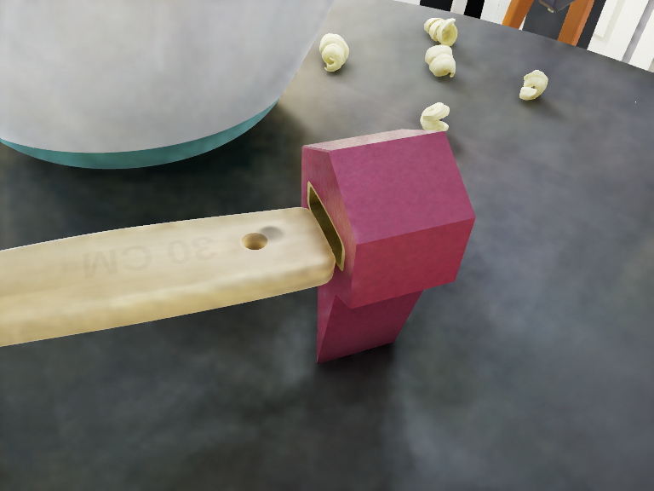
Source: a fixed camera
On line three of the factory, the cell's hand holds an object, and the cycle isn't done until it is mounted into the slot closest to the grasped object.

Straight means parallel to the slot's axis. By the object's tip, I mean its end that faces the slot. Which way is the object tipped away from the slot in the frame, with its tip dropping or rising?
dropping
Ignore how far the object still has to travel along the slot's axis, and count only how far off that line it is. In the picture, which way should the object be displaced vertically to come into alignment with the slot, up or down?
Up
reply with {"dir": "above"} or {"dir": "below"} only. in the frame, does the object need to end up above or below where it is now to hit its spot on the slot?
{"dir": "above"}
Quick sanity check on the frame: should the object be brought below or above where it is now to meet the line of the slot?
Above
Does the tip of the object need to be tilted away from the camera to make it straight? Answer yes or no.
no
